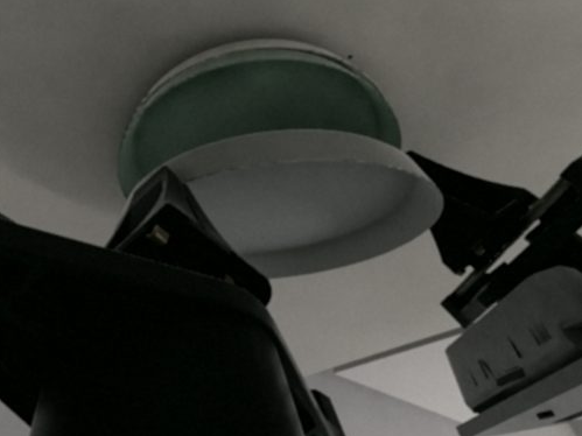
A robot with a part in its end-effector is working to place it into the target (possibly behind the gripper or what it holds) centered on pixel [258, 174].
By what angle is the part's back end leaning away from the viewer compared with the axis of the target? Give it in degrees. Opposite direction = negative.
12
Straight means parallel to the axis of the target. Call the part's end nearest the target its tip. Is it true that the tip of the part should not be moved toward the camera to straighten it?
Yes
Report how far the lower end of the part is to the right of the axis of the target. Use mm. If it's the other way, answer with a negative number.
3.3
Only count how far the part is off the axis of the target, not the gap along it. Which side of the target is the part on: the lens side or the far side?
the far side
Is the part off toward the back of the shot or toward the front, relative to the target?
Toward the back
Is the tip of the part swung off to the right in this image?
Yes.
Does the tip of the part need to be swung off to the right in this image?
No.
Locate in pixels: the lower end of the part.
(269, 204)
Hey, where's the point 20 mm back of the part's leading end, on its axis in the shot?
(273, 236)
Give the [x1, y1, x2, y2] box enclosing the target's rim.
[119, 59, 396, 247]
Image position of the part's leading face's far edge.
(277, 246)
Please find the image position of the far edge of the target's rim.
(272, 245)
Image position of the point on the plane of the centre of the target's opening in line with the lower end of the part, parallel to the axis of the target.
(263, 176)
